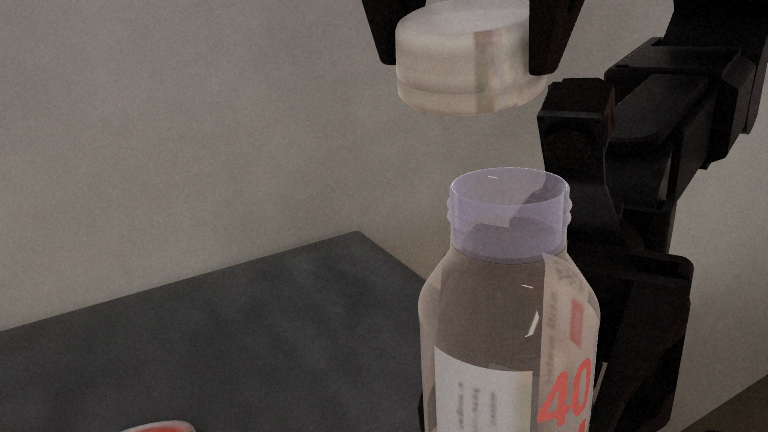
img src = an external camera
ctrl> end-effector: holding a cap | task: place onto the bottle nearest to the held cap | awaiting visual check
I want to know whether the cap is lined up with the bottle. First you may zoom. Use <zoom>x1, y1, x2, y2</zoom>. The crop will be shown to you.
<zoom>290, 0, 580, 290</zoom>
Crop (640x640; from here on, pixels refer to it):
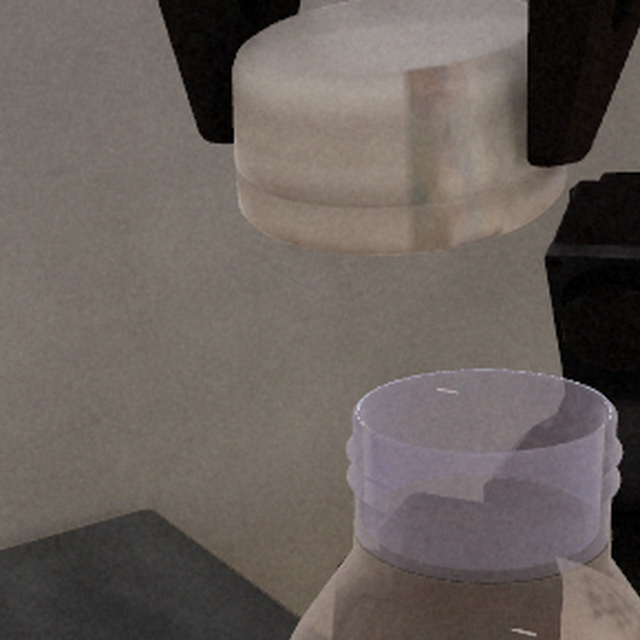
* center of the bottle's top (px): (481, 407)
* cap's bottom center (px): (398, 192)
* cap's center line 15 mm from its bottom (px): (394, 75)
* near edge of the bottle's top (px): (485, 455)
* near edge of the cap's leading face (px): (393, 260)
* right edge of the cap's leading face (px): (565, 182)
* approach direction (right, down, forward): [0.07, 0.92, 0.38]
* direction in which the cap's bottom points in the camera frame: [0.13, 0.82, 0.56]
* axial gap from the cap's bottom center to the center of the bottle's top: 28.6 mm
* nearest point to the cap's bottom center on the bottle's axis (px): (485, 192)
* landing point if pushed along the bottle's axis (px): (400, 399)
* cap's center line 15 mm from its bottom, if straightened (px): (397, 70)

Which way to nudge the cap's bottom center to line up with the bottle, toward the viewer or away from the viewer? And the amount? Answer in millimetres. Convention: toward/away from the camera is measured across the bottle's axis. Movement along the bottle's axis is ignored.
toward, 3.7 mm

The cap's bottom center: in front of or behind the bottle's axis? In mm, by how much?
behind, 3.7 mm

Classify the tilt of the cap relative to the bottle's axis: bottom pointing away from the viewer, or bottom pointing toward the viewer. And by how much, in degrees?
away, 13°

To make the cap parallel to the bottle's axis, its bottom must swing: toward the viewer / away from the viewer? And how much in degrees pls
toward, 13°
